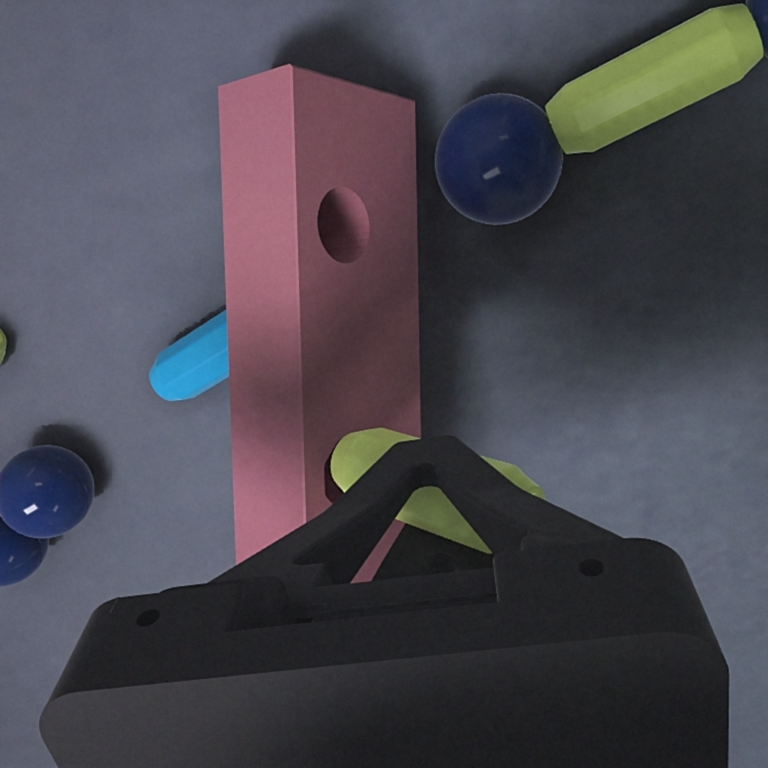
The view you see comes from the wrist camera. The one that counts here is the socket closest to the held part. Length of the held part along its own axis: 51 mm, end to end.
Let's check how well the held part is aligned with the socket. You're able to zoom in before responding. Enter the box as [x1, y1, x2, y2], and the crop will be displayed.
[270, 350, 440, 520]
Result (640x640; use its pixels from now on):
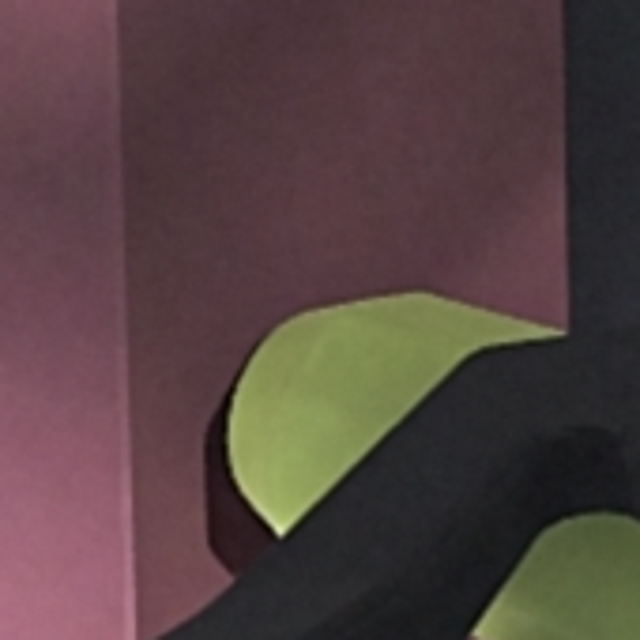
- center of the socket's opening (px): (303, 466)
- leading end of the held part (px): (300, 411)
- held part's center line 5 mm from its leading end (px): (356, 430)
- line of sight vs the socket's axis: 48 degrees
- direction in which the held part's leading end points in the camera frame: [-0.75, -0.18, 0.64]
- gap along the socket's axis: 5.4 mm
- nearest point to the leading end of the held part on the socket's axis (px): (362, 476)
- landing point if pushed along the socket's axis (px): (240, 403)

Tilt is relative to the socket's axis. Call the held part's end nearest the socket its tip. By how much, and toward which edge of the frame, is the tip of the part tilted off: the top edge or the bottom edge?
8° toward the top edge

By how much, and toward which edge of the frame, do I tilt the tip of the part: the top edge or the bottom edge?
8° toward the bottom edge

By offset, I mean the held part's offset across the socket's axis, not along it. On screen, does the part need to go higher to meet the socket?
No

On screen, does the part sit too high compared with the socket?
Yes

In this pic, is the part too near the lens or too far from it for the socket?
Too near

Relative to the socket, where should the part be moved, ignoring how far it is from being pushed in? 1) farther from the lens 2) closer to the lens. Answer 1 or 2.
1

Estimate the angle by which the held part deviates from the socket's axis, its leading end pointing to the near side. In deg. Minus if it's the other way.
2
